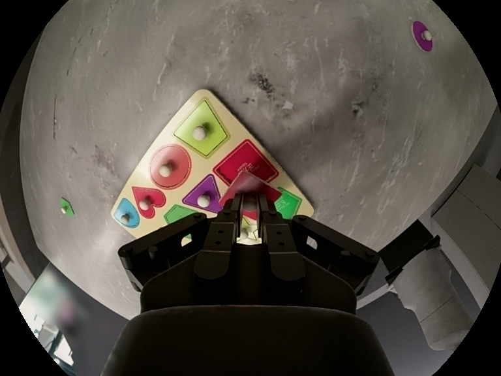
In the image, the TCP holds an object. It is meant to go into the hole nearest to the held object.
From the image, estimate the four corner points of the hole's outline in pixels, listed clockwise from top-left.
(214,170), (247,141), (276,173), (244,198)

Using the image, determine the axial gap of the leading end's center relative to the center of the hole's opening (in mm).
23.4 mm

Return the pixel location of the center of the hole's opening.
(245,171)

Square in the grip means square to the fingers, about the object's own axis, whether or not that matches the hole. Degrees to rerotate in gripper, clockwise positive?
-32.4°

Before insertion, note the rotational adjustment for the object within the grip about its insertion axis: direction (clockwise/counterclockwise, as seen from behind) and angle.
Counterclockwise, 32.4°

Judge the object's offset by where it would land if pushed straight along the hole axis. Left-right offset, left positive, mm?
-5.2 mm

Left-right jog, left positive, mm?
5.2 mm

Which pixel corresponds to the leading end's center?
(250,196)

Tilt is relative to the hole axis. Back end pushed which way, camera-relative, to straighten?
Toward the camera.

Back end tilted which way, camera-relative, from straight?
Away from the camera.

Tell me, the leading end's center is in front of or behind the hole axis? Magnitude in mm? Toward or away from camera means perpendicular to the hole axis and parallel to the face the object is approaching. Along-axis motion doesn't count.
behind, 13.6 mm

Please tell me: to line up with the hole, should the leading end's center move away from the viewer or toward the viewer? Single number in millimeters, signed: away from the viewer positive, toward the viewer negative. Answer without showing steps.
-13.6

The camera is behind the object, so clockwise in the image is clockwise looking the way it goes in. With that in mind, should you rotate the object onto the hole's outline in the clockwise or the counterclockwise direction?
Rotate it in the clockwise direction.

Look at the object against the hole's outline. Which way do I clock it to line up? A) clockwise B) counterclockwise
A

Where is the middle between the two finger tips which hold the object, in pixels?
(249,207)

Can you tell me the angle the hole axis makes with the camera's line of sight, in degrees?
23.7°

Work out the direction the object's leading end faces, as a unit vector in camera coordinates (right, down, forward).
[0.01, -0.61, 0.79]

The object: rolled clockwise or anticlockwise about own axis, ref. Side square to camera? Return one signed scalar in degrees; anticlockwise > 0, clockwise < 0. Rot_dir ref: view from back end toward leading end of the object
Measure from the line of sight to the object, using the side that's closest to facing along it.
-32.9

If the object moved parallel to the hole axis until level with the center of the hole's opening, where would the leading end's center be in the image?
(250,184)

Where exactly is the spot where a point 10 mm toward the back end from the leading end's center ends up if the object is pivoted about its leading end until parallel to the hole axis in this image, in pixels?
(249,202)
